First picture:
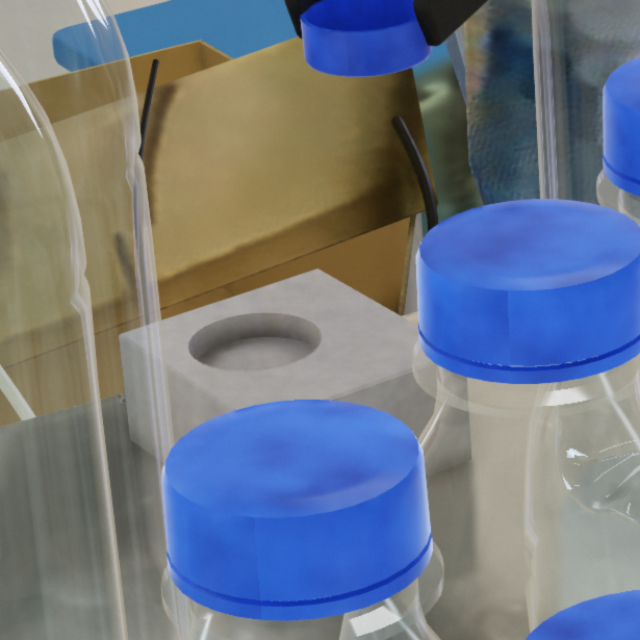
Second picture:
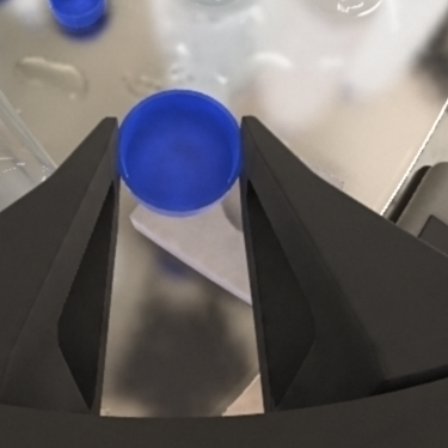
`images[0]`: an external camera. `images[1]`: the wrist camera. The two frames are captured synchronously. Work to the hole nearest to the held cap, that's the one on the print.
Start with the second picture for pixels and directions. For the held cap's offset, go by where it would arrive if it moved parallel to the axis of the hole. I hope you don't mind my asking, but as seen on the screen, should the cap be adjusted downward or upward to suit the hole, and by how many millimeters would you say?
Upward, 6.2 mm
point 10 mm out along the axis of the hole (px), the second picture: (266,191)

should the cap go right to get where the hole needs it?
yes
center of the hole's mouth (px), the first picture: (254,341)
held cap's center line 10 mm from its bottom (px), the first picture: (365,15)
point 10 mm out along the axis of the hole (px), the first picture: (251,303)
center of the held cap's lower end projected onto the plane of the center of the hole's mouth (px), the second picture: (179,216)
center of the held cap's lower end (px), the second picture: (179,161)
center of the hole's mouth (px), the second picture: (262,197)

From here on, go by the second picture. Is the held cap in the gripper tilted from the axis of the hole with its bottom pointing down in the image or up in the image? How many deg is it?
up, 2°
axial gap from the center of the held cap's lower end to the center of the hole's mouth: 72.0 mm
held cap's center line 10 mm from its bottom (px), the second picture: (179,149)
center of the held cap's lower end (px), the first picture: (368,57)
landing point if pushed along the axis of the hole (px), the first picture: (389,342)

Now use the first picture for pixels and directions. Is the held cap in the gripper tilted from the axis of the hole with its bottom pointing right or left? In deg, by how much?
0°
